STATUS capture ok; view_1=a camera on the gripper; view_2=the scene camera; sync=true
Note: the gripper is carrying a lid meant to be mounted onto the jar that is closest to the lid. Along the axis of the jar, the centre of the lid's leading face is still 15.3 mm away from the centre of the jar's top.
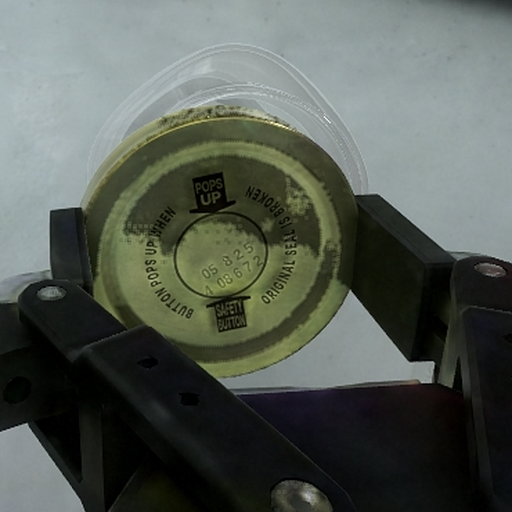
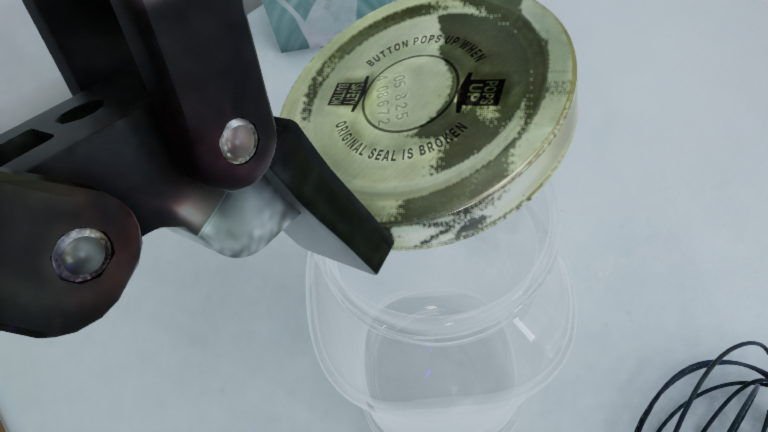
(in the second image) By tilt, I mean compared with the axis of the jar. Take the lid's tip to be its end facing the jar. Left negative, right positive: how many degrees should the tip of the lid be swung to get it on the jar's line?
-14.5°
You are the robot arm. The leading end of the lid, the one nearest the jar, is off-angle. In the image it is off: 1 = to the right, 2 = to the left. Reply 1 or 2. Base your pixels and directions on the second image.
1
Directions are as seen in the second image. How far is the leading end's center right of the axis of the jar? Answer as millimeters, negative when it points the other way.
-0.4
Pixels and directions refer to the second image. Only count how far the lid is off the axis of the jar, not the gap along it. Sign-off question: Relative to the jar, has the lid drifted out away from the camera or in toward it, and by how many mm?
Out away from the camera, 12.9 mm
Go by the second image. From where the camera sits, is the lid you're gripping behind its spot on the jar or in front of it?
Behind
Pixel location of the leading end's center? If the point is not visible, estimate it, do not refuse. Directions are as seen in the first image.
(209, 238)
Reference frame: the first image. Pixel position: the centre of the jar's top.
(246, 201)
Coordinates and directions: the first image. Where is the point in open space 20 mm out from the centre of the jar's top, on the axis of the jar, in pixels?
(259, 212)
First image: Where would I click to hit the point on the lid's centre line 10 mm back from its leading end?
(219, 255)
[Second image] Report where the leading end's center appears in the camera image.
(424, 122)
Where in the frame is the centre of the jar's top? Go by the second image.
(430, 205)
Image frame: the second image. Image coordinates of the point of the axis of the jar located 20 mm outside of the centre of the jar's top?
(427, 152)
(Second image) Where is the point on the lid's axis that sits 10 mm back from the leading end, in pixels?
(410, 91)
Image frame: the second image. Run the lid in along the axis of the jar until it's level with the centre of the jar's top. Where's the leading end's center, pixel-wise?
(426, 163)
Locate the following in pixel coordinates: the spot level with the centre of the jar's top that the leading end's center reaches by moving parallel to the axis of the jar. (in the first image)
(203, 227)
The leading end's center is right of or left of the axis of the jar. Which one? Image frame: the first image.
Left
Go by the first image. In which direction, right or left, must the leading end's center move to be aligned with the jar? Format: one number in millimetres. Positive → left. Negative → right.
-10.8
